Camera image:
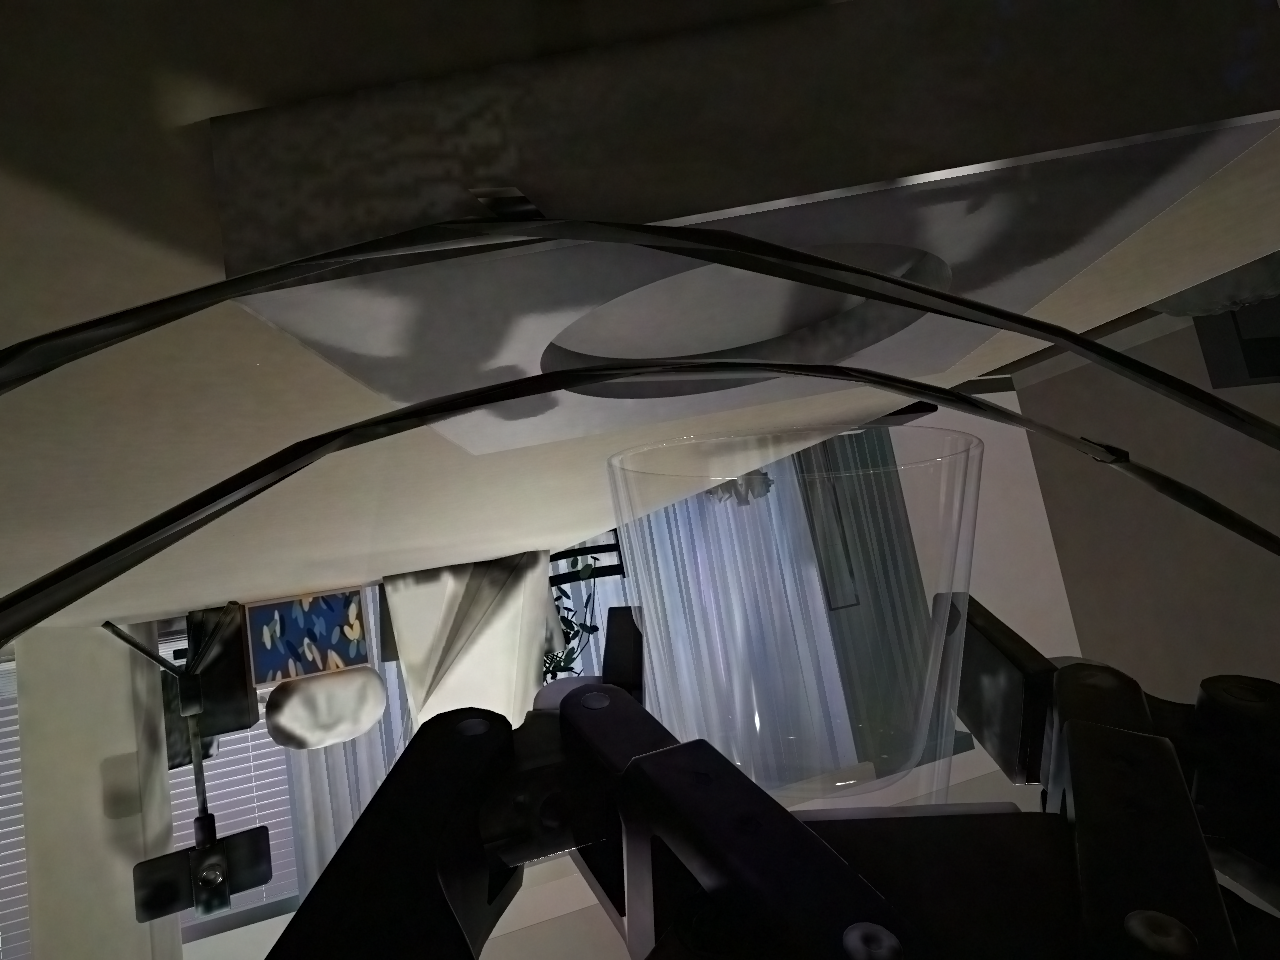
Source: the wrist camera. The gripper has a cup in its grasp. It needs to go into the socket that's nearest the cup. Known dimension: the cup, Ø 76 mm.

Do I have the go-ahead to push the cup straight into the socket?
Not yet. Tilt the cup's tail end 9° to the right, pivoting on its leading end. Move the cup 4.3 mm to the left and 15.3 mm nearer to the camera. Then guide it straight in.

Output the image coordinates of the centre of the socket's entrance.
(739, 339)

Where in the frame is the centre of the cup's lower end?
(785, 456)

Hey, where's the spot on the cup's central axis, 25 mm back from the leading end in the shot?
(791, 576)

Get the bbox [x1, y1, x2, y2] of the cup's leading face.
[605, 423, 982, 477]

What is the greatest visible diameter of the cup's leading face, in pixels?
377

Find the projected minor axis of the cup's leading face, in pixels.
50

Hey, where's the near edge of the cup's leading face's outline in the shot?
(782, 425)

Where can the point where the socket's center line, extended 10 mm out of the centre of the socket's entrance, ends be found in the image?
(749, 388)

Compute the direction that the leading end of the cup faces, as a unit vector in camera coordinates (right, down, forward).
[-0.03, -0.99, 0.11]

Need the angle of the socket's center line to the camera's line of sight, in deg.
73

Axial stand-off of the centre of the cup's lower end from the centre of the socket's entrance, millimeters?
22.5 mm

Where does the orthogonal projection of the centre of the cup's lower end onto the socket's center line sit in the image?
(762, 450)

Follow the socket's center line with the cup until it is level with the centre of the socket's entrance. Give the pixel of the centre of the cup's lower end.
(764, 355)
